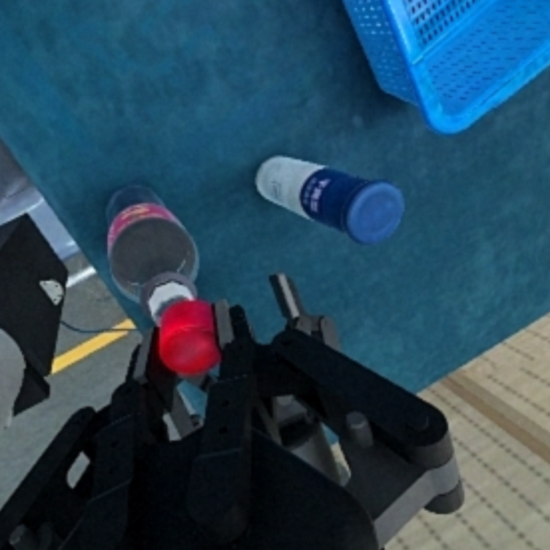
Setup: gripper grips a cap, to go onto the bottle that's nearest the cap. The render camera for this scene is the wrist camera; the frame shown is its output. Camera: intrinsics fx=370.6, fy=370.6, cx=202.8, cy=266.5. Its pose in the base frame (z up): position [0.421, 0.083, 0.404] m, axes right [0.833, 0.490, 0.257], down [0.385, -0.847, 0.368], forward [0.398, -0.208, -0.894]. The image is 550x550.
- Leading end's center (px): (190, 324)
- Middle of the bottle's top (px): (175, 315)
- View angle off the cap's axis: 40°
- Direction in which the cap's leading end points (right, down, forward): [-0.07, -0.51, 0.86]
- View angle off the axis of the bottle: 31°
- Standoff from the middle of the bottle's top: 13.8 mm
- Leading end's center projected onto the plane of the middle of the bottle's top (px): (184, 311)
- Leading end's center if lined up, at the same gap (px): (181, 329)

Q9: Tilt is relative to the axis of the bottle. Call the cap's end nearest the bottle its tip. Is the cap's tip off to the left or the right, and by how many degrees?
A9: The right, 13°

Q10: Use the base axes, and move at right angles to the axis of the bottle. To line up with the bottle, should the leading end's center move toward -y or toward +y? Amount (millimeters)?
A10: -y, 4.1 mm

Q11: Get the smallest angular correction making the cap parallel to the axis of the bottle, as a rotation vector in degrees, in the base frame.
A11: [-13, 5, 0]

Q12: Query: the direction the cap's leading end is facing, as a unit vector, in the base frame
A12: [0.09, 0.22, -0.97]

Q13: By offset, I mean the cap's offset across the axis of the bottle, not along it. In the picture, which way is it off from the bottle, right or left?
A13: right

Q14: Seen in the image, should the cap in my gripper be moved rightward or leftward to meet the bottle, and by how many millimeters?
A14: Leftward, 5.1 mm

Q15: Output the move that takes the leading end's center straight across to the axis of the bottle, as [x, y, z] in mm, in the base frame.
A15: [-3.1, -4.1, 0.0]
